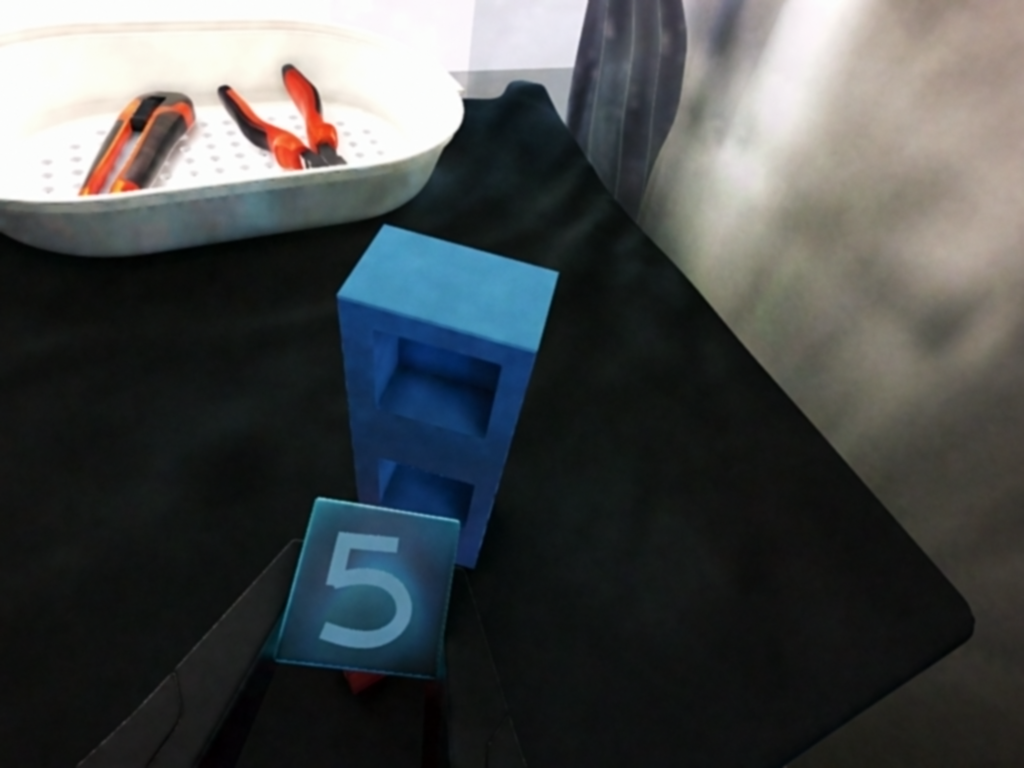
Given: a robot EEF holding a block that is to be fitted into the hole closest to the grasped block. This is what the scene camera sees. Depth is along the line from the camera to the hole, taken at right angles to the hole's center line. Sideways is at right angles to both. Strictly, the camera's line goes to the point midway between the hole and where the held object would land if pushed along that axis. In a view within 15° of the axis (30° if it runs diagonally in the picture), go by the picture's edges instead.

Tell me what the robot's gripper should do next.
Tilt the block's rear end 11° left and 13° closer to the camera, pivoting on its leading end. Turn it 8° counterclockwise, as seen from its rear end. Shift the block 1.8 mm left and 6.5 mm closer to the camera. Then guide it straight in.

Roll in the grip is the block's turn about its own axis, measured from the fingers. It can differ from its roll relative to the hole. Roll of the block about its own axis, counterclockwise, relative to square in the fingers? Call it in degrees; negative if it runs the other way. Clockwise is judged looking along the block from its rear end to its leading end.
-1
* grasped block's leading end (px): (386, 521)
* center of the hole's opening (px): (433, 388)
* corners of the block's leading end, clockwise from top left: (315, 496), (461, 520), (441, 540), (323, 522)
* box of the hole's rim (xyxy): [372, 328, 501, 439]
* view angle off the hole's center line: 53°
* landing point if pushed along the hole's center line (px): (434, 404)
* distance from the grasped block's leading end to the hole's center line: 6.8 mm
